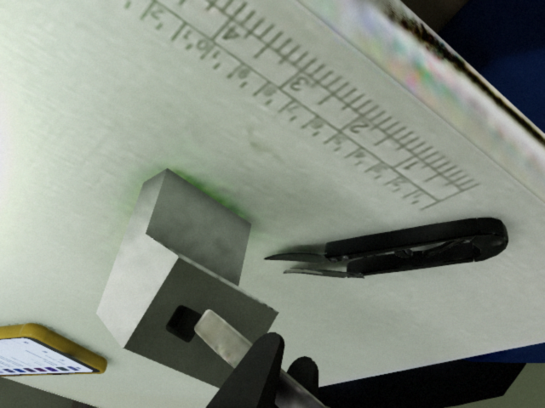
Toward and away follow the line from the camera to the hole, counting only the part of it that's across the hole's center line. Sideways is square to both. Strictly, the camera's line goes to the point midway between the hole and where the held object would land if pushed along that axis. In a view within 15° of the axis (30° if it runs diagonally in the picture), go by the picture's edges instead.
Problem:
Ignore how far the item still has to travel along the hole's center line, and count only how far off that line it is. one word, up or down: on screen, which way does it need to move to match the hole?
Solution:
down
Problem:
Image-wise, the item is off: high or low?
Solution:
High
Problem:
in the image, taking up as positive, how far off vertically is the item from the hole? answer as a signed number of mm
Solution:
+4.2 mm
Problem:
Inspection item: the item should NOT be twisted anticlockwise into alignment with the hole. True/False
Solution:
False
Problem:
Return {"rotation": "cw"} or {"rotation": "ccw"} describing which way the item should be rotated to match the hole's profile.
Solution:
{"rotation": "ccw"}
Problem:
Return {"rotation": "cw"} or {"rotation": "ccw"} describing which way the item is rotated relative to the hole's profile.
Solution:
{"rotation": "cw"}
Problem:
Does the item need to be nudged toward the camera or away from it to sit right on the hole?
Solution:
Away from it
